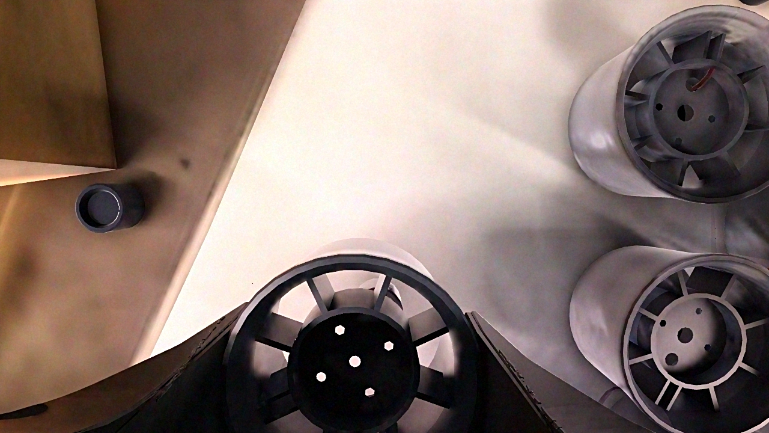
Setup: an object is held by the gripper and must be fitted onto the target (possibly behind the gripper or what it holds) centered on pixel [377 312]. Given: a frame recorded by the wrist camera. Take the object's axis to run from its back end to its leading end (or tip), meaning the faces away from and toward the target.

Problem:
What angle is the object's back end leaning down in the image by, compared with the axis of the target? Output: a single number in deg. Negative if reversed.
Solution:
1
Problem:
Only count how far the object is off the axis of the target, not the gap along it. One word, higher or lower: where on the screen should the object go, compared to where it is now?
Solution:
lower
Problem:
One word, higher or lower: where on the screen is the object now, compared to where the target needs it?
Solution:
higher
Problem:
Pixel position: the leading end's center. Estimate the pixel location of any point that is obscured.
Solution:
(359, 323)
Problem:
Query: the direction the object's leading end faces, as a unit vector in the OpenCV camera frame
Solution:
[-0.01, -0.08, 1.00]
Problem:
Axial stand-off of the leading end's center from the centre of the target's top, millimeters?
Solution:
Can't tell exactly from nearly end-on: roughly 22 to 43 mm. A look from the side would settle it.
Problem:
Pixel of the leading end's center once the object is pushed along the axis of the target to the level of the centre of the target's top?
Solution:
(361, 305)
